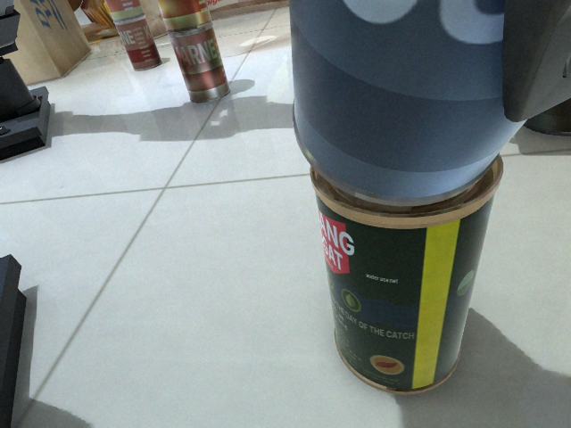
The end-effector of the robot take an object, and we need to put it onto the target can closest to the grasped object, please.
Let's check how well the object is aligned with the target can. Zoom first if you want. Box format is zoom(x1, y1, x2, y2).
zoom(221, 0, 571, 350)
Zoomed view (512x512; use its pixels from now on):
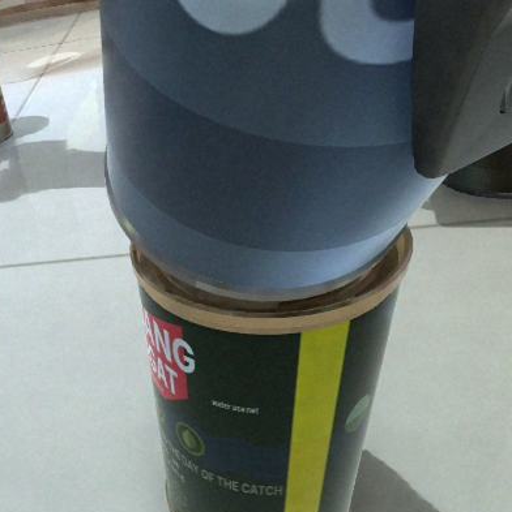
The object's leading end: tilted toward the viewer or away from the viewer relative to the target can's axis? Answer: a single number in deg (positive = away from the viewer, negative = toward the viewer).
26
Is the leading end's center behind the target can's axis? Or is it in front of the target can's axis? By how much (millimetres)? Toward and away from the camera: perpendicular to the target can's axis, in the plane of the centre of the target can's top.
In front, 1 mm
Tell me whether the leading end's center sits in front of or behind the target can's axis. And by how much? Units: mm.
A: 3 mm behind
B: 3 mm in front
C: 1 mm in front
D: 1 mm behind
C
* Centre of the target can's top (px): (261, 232)
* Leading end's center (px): (252, 169)
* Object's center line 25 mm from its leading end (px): (292, 49)
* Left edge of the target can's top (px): (130, 235)
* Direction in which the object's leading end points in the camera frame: [0.05, 0.42, 0.91]
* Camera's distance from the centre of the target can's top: 11.0 cm
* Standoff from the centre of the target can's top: 14 mm
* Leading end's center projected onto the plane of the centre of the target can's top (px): (251, 236)
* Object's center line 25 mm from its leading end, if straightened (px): (254, 15)
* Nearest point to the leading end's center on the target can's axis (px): (262, 165)
